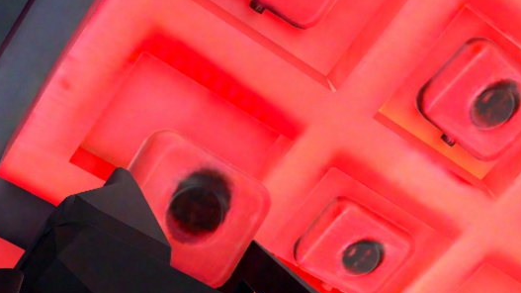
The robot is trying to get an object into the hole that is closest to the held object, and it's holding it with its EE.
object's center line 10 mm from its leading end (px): (193, 215)
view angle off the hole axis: 27.6 degrees
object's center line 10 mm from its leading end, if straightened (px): (186, 226)
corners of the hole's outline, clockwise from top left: (143, 48), (296, 142), (216, 241), (67, 161)
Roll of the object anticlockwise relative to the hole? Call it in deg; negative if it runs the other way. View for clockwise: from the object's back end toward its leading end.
-1.0
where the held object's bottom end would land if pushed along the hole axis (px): (180, 144)
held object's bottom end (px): (185, 206)
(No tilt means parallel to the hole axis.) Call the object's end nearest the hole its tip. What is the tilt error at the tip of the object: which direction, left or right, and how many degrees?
Left, 11.5°
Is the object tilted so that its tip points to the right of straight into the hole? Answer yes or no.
no
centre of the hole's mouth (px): (182, 152)
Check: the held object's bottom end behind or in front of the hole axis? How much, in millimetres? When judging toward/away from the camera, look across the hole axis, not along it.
3.1 mm in front
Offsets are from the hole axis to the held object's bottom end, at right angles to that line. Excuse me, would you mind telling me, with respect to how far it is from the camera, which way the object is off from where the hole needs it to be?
Too near the camera
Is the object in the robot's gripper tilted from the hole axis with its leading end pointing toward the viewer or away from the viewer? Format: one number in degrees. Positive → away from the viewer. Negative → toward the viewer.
16.2
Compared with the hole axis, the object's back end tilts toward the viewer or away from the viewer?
toward
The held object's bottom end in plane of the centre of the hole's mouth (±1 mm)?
no
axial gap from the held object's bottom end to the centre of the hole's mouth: 39.3 mm
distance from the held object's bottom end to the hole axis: 3.1 mm
